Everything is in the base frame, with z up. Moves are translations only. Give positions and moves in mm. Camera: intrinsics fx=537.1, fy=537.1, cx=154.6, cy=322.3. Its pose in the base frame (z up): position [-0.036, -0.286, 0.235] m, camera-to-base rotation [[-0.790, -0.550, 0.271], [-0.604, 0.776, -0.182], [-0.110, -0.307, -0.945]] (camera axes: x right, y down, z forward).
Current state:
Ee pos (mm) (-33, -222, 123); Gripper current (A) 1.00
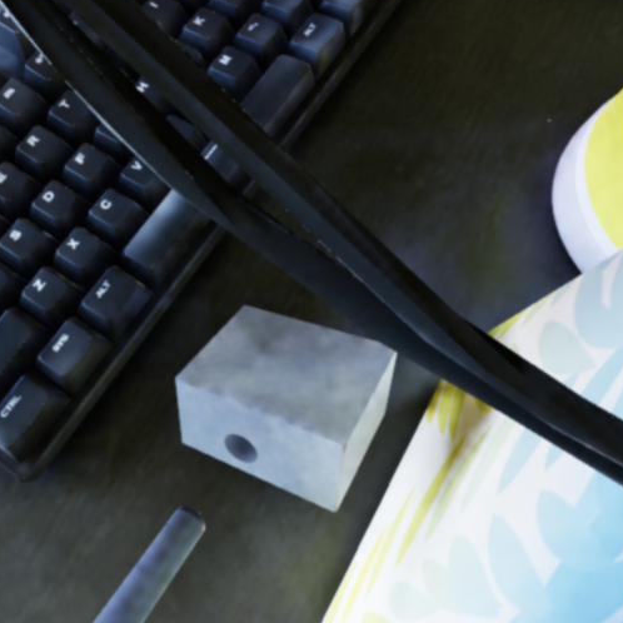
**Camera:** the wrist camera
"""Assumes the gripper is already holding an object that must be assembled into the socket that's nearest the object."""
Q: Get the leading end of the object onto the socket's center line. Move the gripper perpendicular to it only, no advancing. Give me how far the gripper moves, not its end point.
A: (0, -3, 4)
